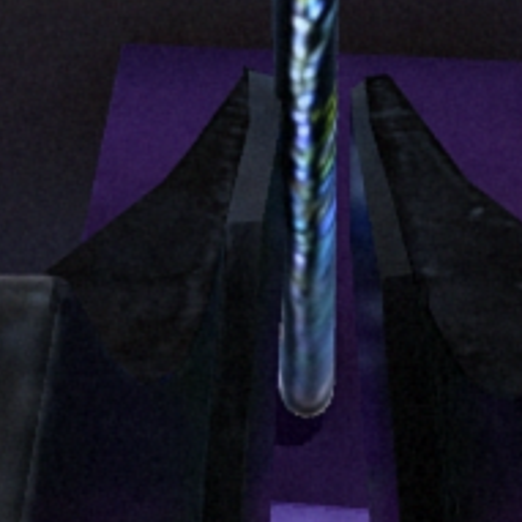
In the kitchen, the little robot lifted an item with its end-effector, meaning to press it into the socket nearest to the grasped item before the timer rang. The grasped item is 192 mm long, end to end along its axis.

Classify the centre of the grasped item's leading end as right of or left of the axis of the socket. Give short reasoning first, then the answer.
Leading end at (306, 387), socket at (287, 406)
Gap along the axis ≈ 2.7 mm
Pushed straight in, it lands at (306, 396)
Its miss has a component of 18.6 px right
Scale that way ≈ 6.95 px/mm
Offset = 18.6 / 6.95 = 2.7 mm
So: Right
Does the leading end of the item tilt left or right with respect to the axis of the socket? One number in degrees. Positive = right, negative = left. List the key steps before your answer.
Leading end at (306, 387)
50 mm back along its center line: (315, 177)
If it were straight, that would be at (309, 174)
The difference has a component of 6.0 px right
At about 8.67 px/mm, that's 6.0 / 8.67 = 0.7 mm
Its back end leans asin(0.7 / 50) = 1° that way, so its leading end points left
So: -1
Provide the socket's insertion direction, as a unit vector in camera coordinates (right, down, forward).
[0.05, 0.72, 0.69]
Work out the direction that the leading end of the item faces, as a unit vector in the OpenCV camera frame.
[0.04, 0.71, 0.70]
